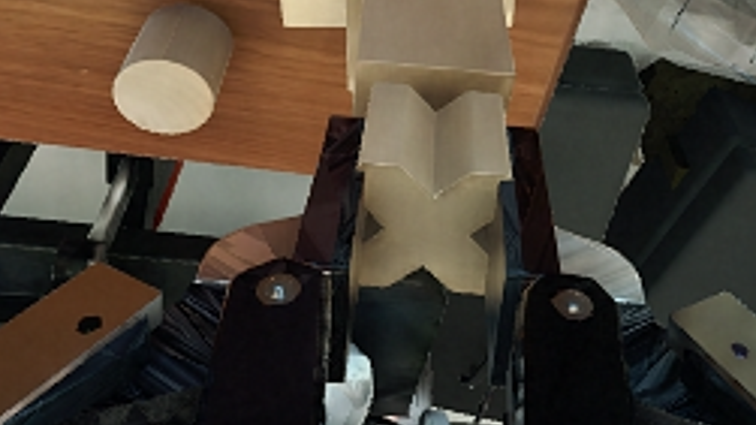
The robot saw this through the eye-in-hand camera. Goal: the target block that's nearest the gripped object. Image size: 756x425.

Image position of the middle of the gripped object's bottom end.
(431, 142)
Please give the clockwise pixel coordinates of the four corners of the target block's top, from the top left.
(355, 60), (518, 74), (491, 186), (344, 177)
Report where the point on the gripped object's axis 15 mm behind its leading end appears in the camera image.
(429, 192)
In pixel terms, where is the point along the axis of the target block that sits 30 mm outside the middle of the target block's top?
(430, 256)
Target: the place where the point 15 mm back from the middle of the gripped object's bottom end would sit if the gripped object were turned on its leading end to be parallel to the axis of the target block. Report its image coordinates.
(432, 204)
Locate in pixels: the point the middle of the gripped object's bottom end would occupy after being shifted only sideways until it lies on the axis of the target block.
(428, 143)
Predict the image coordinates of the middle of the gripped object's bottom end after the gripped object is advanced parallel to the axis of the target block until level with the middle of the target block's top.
(430, 127)
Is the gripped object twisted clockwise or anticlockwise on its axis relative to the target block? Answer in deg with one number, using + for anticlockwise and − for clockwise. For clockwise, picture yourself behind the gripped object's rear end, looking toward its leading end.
1
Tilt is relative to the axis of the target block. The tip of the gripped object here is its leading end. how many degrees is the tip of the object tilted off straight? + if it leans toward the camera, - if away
-10°
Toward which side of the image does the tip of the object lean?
Right
